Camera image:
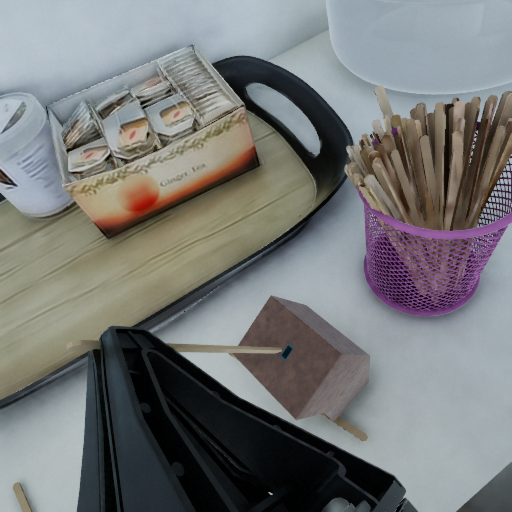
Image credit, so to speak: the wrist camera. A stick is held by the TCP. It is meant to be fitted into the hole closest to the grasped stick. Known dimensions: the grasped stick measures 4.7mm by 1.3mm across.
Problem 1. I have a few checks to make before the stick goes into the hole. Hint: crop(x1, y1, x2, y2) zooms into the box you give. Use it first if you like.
crop(210, 280, 310, 380)
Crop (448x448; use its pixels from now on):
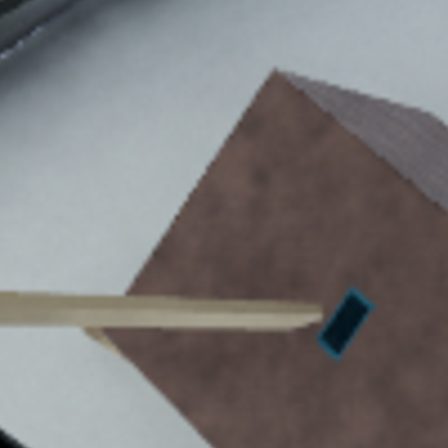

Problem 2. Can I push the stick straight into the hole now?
No. Twist the stick 34° counterclockwise, as seen from its tail end. Then guide it straight in.
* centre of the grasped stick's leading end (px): (309, 316)
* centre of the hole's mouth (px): (344, 323)
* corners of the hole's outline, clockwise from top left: (350, 292), (369, 309), (338, 355), (319, 337)
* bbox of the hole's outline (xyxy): [319, 292, 369, 355]
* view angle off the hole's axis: 28°
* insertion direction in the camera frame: [0.53, 0.23, 0.82]
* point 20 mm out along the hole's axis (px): (253, 319)
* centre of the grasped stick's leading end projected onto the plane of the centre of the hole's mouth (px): (347, 318)
